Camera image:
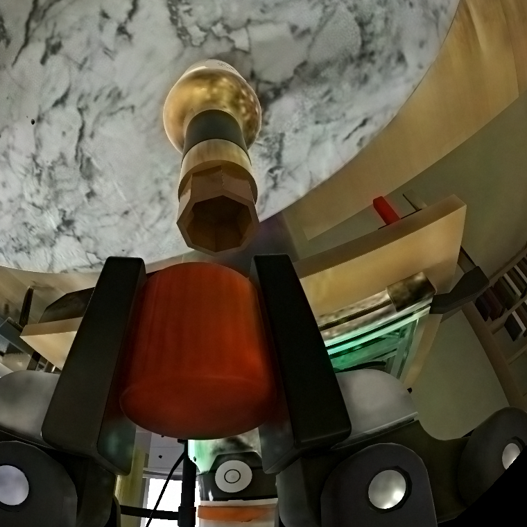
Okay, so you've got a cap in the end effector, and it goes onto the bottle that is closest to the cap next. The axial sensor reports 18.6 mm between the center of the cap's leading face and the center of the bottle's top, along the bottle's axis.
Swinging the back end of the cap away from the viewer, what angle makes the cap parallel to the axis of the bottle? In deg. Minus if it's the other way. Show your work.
If it were straight, the cap would be seen about 54° from end-on
It's seen about 44° from end-on
Its back end leans 54 - 44 = 10° toward the viewer, so its leading end points away from the viewer
=> 10
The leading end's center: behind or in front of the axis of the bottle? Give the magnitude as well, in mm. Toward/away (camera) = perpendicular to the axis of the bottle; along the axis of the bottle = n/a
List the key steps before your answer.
Leading end at (199, 310), bottle at (219, 226)
Gap along the axis ≈ 18.6 mm
Pushed straight on, it lands at (201, 246)
Its miss has a component of 19.9 px away from the viewer
Scale that way ≈ 3.38 px/mm
Offset = 19.9 / 3.38 = 5.9 mm
=> 5.9 mm behind
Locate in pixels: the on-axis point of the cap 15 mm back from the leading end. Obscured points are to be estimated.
(198, 377)
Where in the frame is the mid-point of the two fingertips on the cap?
(199, 292)
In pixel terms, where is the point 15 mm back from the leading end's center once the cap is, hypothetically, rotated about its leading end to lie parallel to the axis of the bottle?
(197, 384)
